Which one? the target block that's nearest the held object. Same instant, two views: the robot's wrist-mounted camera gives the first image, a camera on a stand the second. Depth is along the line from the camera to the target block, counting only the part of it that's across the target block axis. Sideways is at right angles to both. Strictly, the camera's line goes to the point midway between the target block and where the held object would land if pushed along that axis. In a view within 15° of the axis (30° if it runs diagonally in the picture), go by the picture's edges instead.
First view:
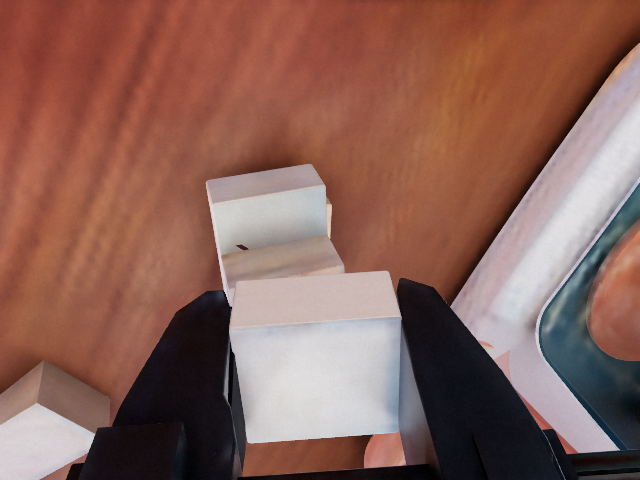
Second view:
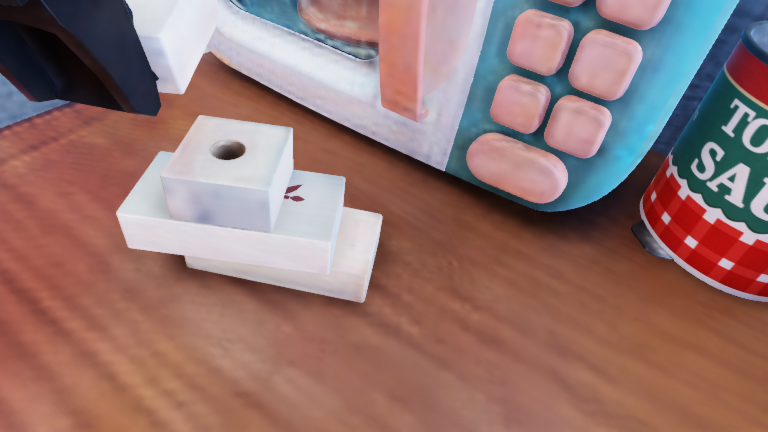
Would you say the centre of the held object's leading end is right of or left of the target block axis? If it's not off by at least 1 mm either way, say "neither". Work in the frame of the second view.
Left
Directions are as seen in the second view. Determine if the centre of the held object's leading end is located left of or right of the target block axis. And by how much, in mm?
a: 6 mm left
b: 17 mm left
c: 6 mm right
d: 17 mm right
b
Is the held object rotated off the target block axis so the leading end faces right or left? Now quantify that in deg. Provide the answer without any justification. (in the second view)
Right, 8°
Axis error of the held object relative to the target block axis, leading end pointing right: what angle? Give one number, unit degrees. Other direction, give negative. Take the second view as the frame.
8
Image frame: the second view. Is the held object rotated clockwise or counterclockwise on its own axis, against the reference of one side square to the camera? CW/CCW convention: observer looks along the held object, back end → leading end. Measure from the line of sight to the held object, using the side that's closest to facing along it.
Clockwise
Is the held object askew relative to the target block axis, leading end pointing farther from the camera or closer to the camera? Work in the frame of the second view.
Farther
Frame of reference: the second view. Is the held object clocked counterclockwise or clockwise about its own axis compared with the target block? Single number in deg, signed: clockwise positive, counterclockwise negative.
1
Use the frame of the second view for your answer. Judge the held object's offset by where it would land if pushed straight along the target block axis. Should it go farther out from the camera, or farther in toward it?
Farther in toward the camera, 8 mm.
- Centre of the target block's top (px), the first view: (292, 319)
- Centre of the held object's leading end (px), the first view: (316, 332)
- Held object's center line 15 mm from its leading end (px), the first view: (319, 383)
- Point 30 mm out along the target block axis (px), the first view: (323, 403)
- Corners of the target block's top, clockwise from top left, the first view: (228, 288), (345, 264), (348, 346), (242, 371)
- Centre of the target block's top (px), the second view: (231, 149)
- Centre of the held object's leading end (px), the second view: (144, 47)
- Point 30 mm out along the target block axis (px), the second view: (219, 47)
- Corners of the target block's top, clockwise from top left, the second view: (198, 113), (293, 127), (270, 190), (158, 175)
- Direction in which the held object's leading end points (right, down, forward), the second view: [-0.04, 0.56, 0.82]
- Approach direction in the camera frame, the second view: [-0.12, 0.72, 0.68]
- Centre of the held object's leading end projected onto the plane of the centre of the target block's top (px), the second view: (165, 139)
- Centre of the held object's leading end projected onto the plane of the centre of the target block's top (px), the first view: (287, 262)
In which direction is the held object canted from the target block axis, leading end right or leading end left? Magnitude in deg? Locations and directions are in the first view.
Right, 12°
